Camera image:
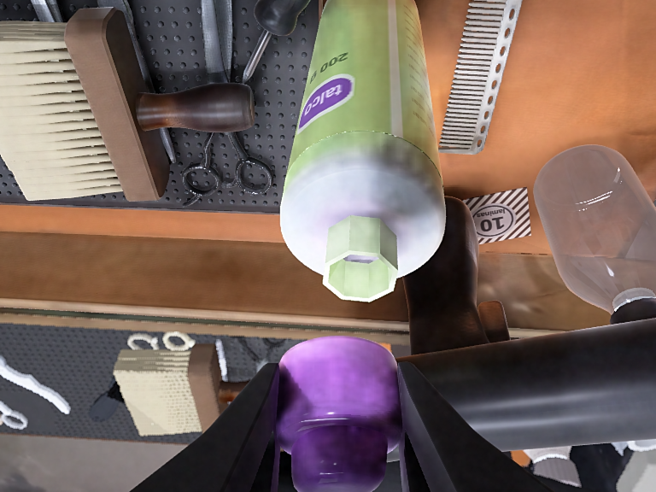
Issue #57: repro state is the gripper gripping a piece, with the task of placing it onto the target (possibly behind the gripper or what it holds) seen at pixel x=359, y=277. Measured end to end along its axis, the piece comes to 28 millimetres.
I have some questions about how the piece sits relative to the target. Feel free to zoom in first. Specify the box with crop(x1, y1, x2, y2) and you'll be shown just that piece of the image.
crop(150, 110, 520, 480)
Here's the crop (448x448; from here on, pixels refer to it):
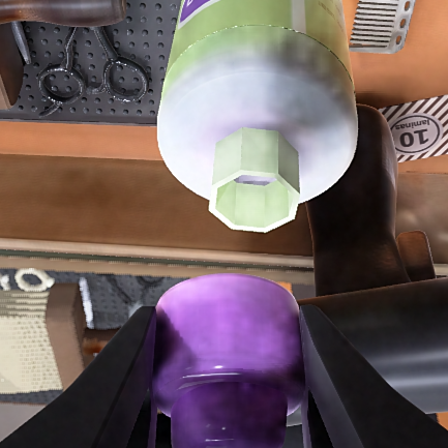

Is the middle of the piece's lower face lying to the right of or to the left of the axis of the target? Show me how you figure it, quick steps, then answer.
Leading end at [226, 309], target at [253, 202]
Gap along the axis ≈ 34.4 mm
Pushed straight on, it lands at [235, 181]
Its miss has a component of 19.2 px to the left
Scale that way ≈ 4.27 px/mm
Offset = 19.2 / 4.27 = 4.5 mm
Final answer: Left

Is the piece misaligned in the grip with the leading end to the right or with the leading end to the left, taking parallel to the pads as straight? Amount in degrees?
Left, 1 deg

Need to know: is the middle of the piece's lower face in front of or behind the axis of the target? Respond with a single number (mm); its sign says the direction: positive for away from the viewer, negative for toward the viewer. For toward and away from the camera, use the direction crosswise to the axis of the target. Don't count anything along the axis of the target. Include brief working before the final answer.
Leading end at [226, 309], target at [253, 202]
Gap along the axis ≈ 34.4 mm
Pushed straight on, it lands at [235, 181]
Its miss has a component of 20.0 px toward the viewer
Scale that way ≈ 2.94 px/mm
Offset = 20.0 / 2.94 = 6.8 mm
Final answer: -6.8

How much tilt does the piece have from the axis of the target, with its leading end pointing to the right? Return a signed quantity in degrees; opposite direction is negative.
-5

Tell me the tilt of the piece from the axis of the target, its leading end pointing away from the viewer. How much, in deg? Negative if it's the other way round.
-4

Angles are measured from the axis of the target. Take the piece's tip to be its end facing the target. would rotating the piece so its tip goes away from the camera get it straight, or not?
yes

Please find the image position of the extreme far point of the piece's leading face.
[225, 342]

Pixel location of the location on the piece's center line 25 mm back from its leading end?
[230, 444]

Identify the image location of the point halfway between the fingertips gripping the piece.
[228, 331]

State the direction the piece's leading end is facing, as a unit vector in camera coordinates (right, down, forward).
[-0.01, -0.74, 0.67]

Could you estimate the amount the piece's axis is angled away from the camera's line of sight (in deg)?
61 deg

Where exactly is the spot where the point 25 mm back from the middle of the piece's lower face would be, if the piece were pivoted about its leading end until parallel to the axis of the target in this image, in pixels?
[217, 440]

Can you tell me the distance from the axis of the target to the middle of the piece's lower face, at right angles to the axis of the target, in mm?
8.2 mm
